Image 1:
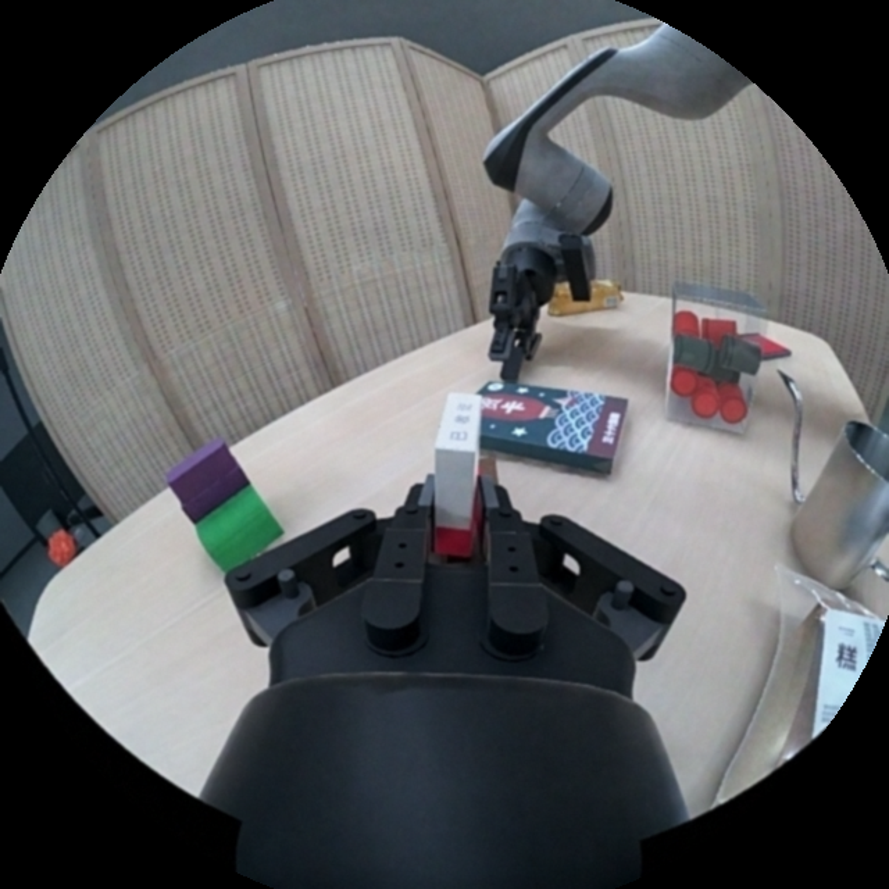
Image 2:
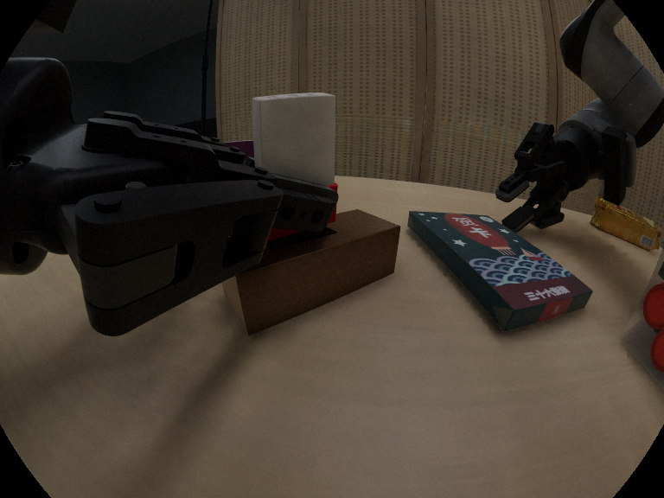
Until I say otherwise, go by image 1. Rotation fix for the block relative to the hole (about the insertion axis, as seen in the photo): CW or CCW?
CCW

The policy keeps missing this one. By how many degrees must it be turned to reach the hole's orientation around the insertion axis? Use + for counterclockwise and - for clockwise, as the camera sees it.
7°

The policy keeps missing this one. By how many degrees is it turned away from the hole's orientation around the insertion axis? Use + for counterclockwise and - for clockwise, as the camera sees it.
-7°

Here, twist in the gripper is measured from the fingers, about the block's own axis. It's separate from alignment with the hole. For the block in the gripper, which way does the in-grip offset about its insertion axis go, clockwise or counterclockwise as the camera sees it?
clockwise

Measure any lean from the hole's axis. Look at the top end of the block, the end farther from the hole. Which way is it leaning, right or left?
Right

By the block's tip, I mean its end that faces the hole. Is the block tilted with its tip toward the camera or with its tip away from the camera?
It's tilted 10° with its tip away from the camera.

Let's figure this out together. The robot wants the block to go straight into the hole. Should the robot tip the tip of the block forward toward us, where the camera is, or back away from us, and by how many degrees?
Forward toward us, 10 degrees.
